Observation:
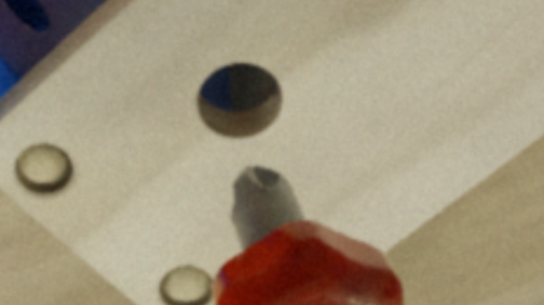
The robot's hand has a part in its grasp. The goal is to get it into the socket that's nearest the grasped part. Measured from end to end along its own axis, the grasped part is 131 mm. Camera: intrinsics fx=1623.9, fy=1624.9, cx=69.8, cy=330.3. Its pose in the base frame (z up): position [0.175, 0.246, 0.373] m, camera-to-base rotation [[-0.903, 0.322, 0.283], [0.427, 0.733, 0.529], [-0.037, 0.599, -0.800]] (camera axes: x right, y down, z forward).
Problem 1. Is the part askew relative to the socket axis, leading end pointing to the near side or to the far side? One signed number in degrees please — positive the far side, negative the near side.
+12

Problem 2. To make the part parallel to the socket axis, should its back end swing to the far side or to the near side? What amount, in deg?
Far side, 12°

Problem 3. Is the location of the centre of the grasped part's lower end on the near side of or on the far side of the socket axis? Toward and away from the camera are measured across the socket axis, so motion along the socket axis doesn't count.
Near side

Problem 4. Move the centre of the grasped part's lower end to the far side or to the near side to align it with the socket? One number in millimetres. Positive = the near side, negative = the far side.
-2.3

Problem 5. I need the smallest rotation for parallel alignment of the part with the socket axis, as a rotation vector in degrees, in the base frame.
[-10, 8, 0]

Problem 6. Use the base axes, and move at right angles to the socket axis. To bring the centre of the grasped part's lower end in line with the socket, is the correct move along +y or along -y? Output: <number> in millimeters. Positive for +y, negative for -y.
+2.0

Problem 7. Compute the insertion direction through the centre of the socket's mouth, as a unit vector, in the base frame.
[0.00, 0.00, -1.00]

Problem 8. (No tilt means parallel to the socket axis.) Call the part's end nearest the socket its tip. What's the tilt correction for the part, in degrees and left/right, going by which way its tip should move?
5° right

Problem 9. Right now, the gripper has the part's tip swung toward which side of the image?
Left
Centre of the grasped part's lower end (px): [251, 176]
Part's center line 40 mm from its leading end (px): [288, 272]
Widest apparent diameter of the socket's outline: 84 px
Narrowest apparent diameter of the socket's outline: 73 px
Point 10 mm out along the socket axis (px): [242, 130]
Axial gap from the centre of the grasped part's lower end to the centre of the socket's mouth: 29.1 mm
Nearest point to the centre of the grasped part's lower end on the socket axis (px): [248, 189]
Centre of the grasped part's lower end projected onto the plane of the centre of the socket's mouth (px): [243, 89]
